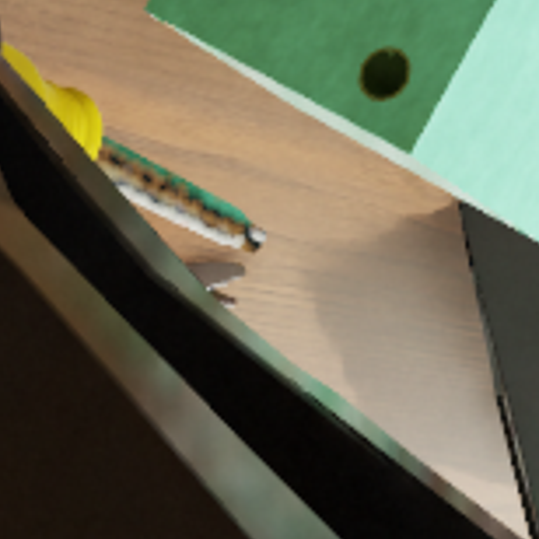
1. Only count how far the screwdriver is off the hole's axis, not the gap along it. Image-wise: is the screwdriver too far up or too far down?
Too far down
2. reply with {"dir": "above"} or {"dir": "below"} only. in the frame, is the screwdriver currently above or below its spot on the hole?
{"dir": "below"}
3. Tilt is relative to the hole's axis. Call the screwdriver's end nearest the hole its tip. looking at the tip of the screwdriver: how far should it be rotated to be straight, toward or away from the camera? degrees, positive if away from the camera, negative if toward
-7°
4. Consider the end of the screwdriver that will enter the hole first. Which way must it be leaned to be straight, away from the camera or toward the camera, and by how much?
Toward the camera, 7°
